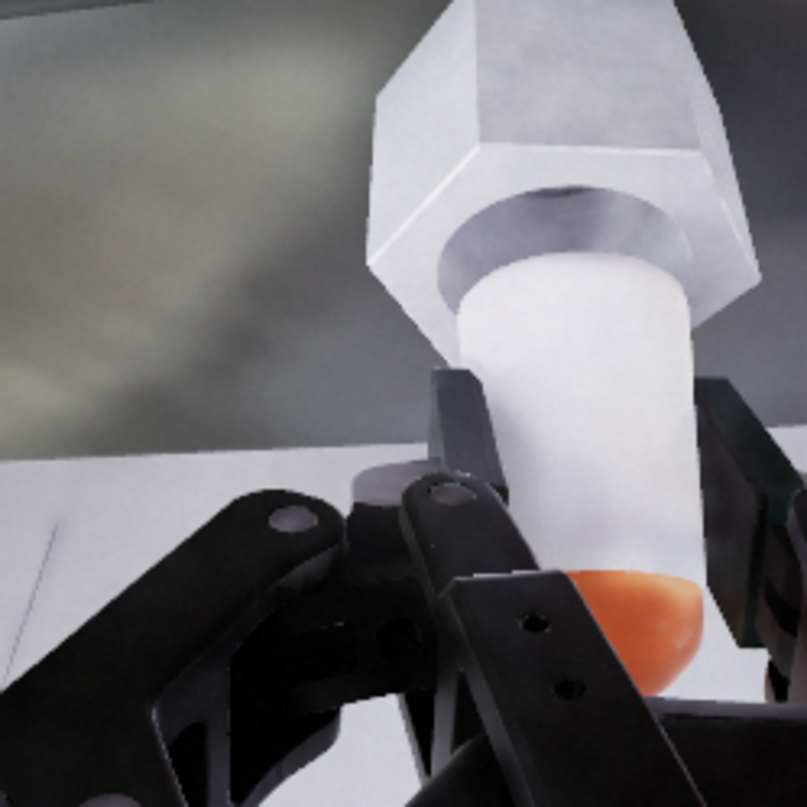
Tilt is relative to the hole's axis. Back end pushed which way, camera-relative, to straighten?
Toward the camera.
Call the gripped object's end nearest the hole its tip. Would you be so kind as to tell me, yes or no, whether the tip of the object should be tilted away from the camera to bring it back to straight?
Yes
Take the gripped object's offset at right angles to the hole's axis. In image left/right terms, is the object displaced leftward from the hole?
No
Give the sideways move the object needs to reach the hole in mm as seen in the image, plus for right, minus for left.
-0.8 mm
